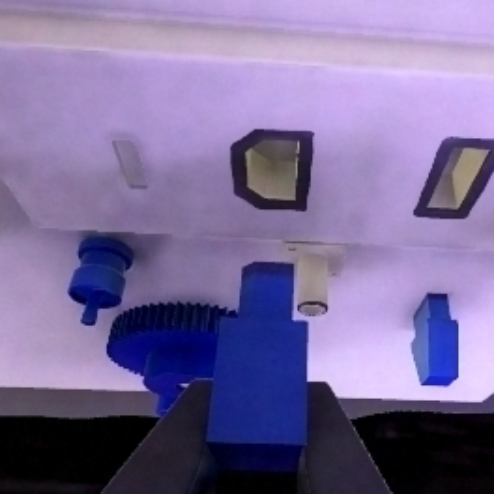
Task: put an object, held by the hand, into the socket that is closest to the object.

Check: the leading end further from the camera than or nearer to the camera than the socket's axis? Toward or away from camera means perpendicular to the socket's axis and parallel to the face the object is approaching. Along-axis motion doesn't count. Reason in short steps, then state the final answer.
Leading end at [267, 287], socket at [271, 173]
Gap along the axis ≈ 26.4 mm
Pushed straight in, it lands at [275, 167]
Its miss has a component of 6.8 px nearer to the camera
Scale that way ≈ 3.42 px/mm
Offset = 6.8 / 3.42 = 2.0 mm
Final answer: Nearer
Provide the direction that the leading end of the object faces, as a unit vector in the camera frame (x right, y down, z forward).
[0.01, -0.85, 0.53]
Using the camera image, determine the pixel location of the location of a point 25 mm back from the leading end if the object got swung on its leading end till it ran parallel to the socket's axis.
[256, 446]
